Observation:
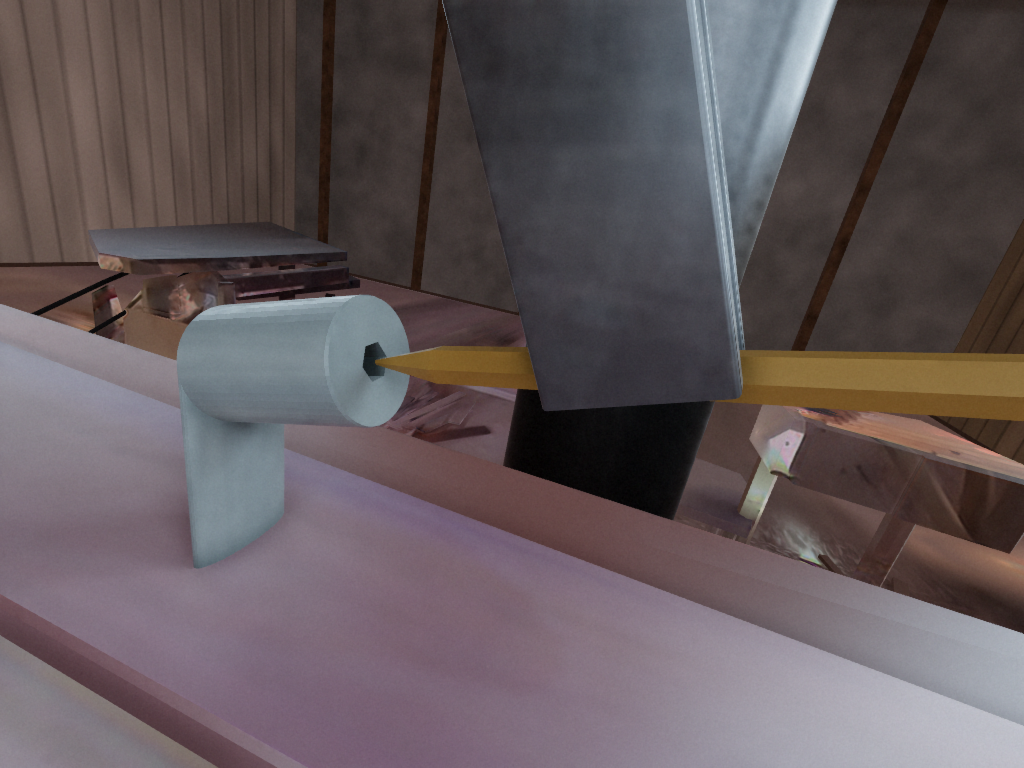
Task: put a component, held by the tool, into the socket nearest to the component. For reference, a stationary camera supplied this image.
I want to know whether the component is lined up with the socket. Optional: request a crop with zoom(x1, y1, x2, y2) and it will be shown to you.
zoom(340, 230, 580, 470)
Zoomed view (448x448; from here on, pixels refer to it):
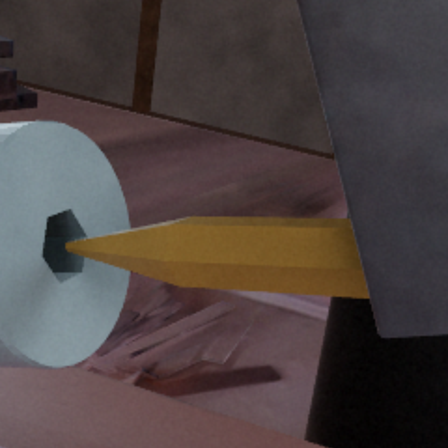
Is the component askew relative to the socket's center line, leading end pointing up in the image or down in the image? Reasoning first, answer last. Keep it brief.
Leading end at (68, 246)
30 mm back along its center line: (350, 257)
If it were straight, that would be at (370, 242)
The difference has a component of 14.1 px down in the image
At about 12.32 px/mm, that's 14.1 / 12.32 = 1.1 mm
Its back end leans asin(1.1 / 30) = 2° that way, so its leading end points up in the image
Answer: up
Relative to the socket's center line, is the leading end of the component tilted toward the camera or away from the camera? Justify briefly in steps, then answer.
If it were straight, the component would be seen about 54° from end-on
It's seen about 45° from end-on
Its back end leans 54 - 45 = 9° toward the camera, so its leading end points away from the camera
Answer: away
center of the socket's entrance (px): (65, 245)
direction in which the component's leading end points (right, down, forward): [-0.88, -0.05, 0.47]
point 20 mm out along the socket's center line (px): (256, 243)
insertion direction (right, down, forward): [-0.94, -0.01, 0.33]
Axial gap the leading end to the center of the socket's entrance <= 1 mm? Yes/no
yes
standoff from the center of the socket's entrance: 0.4 mm
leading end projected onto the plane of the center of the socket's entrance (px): (65, 246)
